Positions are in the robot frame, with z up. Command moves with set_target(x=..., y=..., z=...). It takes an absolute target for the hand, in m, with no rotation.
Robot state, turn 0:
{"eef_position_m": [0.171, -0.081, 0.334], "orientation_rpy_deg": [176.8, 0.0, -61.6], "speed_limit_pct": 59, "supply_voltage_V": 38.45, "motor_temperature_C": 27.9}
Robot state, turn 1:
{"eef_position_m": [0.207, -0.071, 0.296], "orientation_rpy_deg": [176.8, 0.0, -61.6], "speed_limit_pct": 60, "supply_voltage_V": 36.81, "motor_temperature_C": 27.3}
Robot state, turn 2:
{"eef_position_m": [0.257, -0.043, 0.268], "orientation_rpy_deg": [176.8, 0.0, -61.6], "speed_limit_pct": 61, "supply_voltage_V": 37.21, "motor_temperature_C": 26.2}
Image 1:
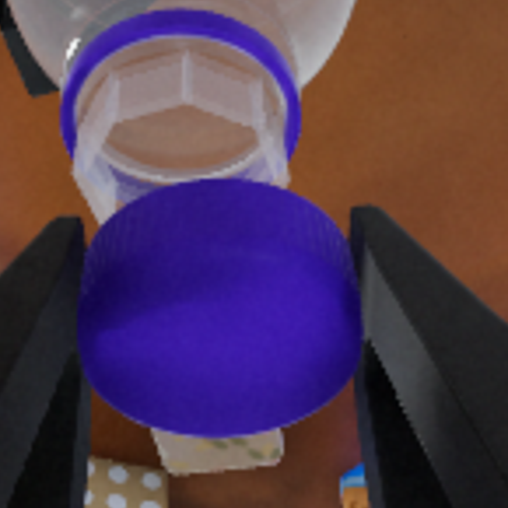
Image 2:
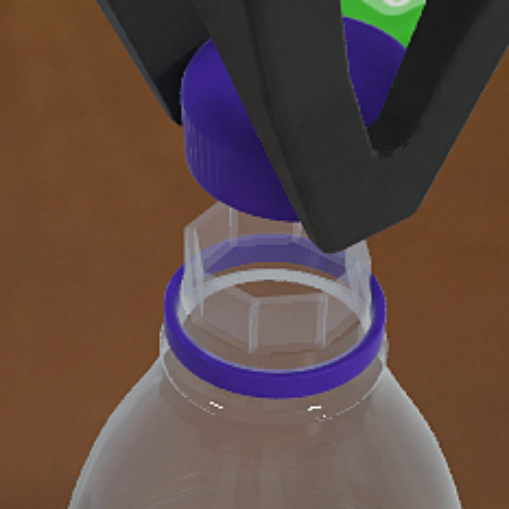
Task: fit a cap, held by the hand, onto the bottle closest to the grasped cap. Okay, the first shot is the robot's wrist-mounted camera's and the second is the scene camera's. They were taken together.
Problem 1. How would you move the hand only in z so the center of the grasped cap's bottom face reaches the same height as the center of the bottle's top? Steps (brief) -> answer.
Now at [0.257, -0.043, 0.268]
Move by [0.000, 0.000, -0.010]
x: 0.257 + 0.000 = 0.257
y: -0.043 + 0.000 = -0.043
z: 0.268 - 0.010 = 0.258
So: set_target(x=0.257, y=-0.043, z=0.258)

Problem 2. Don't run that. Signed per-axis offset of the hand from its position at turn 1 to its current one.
[0.050, 0.028, -0.028]

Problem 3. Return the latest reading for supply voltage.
37.21 V
